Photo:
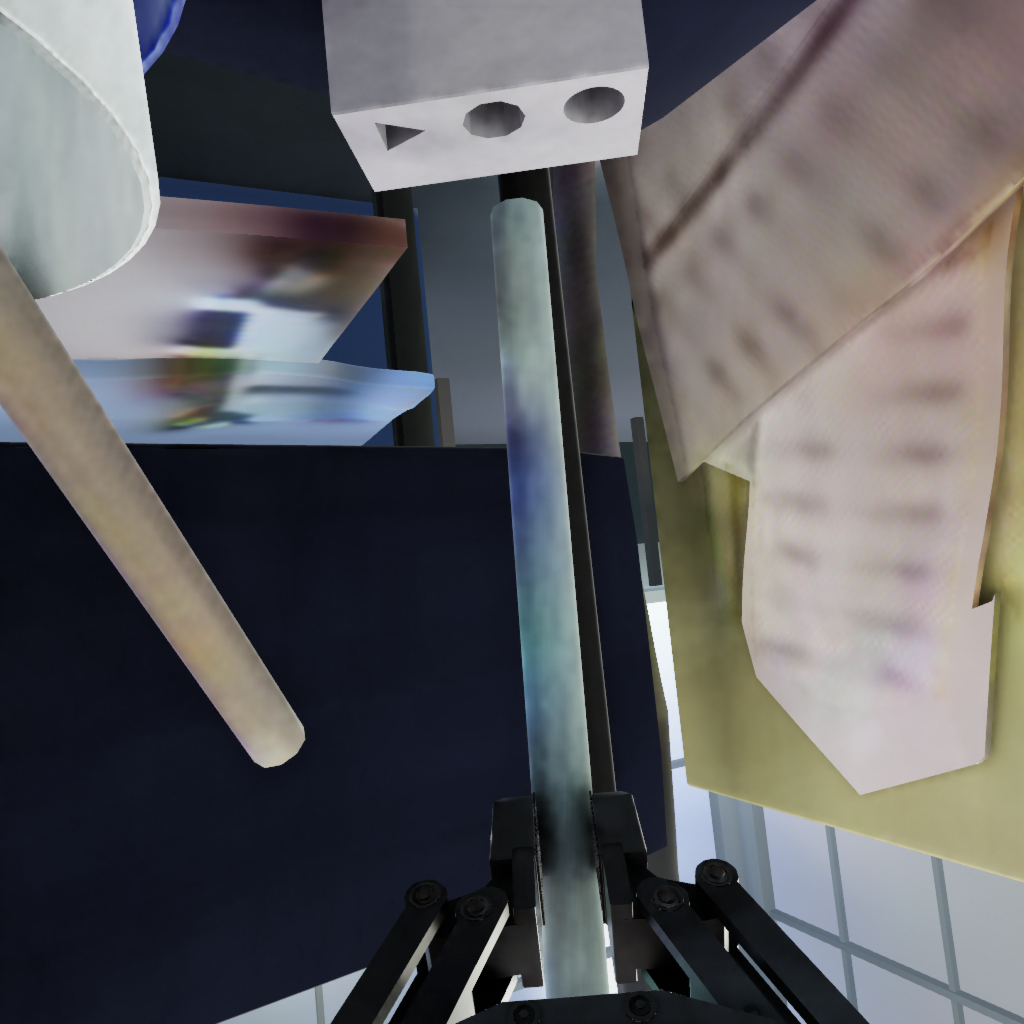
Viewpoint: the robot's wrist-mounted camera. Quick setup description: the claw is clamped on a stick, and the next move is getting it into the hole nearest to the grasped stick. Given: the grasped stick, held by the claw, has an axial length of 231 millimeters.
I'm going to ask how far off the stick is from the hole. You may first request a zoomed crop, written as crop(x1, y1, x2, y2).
crop(260, 0, 720, 460)
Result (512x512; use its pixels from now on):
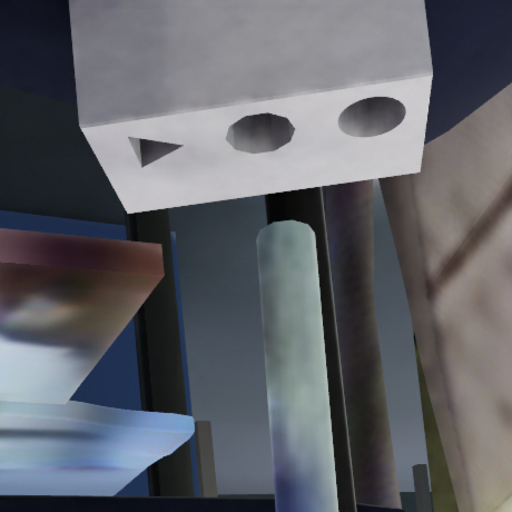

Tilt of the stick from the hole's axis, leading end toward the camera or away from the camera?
away

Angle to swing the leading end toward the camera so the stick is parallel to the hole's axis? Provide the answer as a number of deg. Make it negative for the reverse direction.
6

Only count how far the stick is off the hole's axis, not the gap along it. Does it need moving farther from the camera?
No.

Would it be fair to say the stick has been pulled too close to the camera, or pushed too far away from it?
pushed

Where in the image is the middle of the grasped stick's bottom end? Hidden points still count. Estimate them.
[285, 236]

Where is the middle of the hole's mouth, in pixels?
[260, 134]

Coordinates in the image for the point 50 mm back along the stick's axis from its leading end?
[302, 454]

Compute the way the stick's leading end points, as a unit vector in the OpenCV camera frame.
[-0.07, -0.98, 0.18]

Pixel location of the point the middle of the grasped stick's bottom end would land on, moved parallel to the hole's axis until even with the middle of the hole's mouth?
[275, 144]
